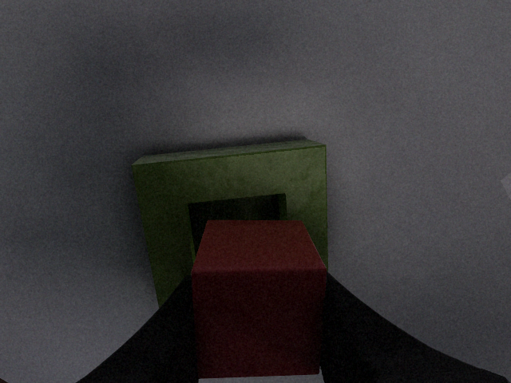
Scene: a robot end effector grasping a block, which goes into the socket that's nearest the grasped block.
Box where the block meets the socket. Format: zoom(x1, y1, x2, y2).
zoom(170, 143, 410, 383)
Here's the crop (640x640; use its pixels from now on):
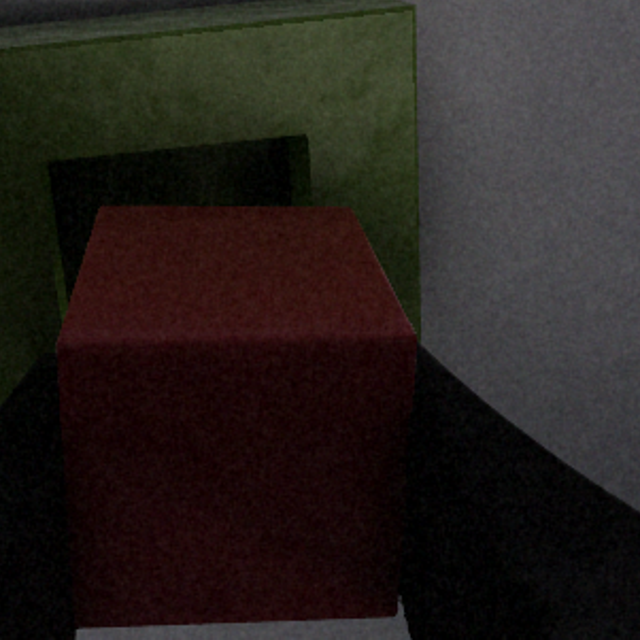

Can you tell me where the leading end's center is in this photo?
[226, 318]

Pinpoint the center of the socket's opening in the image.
[188, 270]

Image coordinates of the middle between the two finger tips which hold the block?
[229, 381]

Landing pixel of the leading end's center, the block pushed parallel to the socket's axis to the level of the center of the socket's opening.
[217, 292]

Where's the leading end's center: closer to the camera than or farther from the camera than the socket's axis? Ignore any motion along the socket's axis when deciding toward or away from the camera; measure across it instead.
Farther

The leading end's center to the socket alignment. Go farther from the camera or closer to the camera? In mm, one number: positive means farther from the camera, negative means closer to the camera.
-5.7

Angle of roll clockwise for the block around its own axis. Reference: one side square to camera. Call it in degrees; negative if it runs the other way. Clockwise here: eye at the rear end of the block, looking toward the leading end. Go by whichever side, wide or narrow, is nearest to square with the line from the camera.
4

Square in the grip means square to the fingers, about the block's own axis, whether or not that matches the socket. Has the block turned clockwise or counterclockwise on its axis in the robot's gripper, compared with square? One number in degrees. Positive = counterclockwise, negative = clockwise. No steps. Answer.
-3

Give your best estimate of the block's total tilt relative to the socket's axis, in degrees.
7°
